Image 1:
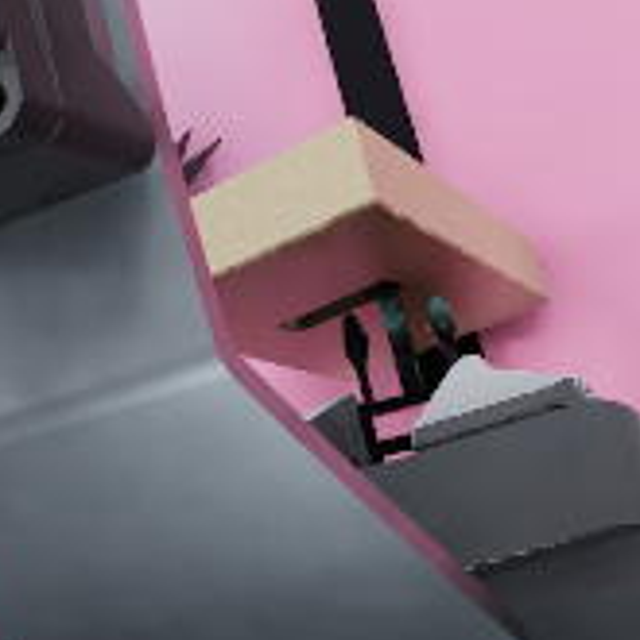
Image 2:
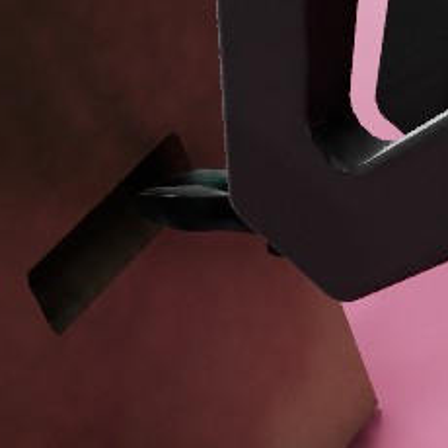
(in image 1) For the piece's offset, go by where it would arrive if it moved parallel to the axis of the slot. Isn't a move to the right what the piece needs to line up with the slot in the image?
No
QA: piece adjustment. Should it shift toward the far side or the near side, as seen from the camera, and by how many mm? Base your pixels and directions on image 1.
Far side, 3 mm
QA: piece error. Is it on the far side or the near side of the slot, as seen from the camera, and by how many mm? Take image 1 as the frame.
Near side, 3 mm
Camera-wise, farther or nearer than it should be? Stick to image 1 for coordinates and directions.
Nearer
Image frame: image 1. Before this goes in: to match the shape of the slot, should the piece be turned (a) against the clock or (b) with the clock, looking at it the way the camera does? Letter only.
a
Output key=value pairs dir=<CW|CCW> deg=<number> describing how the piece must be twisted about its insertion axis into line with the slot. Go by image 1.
dir=CCW deg=24
